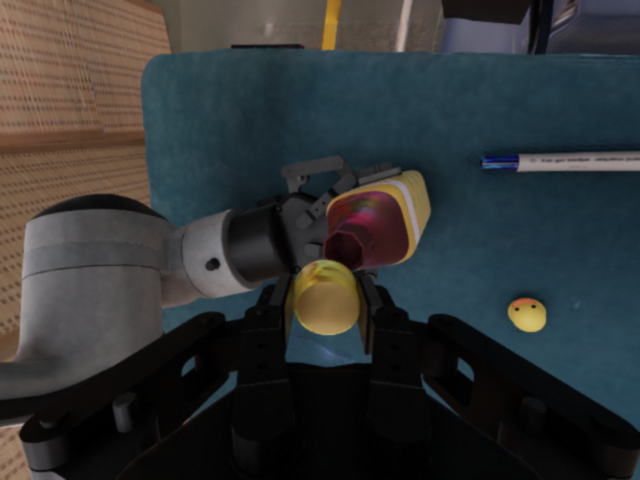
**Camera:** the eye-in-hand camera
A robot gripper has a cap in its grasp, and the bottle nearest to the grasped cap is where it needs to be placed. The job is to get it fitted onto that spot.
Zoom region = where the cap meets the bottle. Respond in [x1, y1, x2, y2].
[260, 210, 400, 350]
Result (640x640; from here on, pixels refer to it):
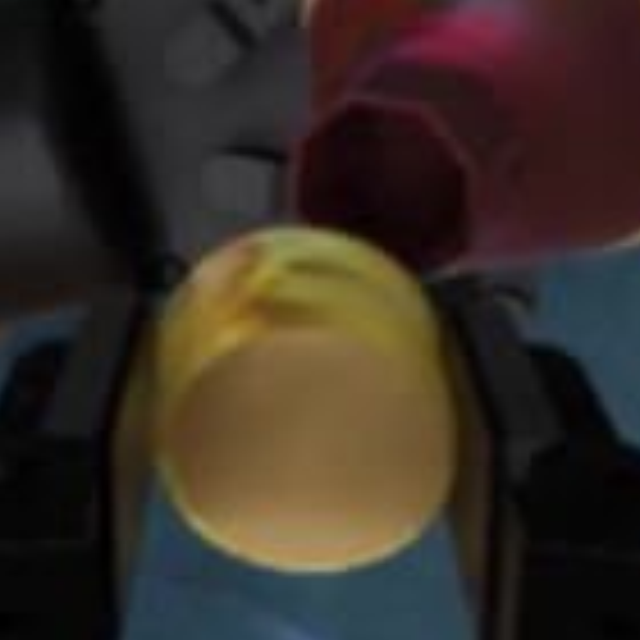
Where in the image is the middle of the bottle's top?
(379, 191)
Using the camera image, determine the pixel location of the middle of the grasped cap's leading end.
(299, 355)
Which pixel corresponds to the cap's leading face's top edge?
(300, 223)
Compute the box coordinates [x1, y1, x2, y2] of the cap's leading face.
[158, 225, 439, 478]
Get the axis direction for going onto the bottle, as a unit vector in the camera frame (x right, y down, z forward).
[0.40, -0.27, 0.88]
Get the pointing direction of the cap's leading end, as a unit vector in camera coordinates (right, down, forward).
[0.00, -0.28, 0.96]
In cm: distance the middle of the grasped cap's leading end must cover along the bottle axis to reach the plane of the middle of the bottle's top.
2.45 cm
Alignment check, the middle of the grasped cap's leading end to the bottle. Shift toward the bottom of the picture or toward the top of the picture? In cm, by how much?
Up, 1.29 cm
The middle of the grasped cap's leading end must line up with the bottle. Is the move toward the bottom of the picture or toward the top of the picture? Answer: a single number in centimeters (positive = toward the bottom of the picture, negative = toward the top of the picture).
-1.29
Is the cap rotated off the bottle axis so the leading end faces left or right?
Left
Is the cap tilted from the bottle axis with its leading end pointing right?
No
